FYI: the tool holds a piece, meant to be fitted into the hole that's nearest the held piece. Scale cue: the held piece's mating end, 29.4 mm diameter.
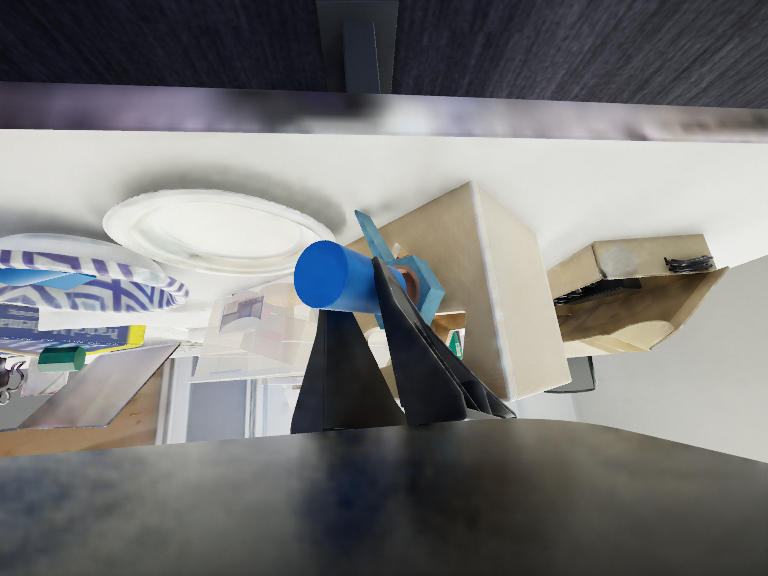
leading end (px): x=384, y=290
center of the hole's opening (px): x=395, y=293
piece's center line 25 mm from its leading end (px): x=362, y=284
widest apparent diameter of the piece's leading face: 49 px
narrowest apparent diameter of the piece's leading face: 43 px
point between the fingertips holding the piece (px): x=356, y=273
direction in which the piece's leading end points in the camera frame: [0.45, 0.12, 0.88]
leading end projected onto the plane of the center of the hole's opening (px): x=395, y=293
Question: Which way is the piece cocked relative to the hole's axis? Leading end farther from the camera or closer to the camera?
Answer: farther
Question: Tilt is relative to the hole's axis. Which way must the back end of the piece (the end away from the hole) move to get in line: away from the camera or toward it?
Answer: Away from the camera
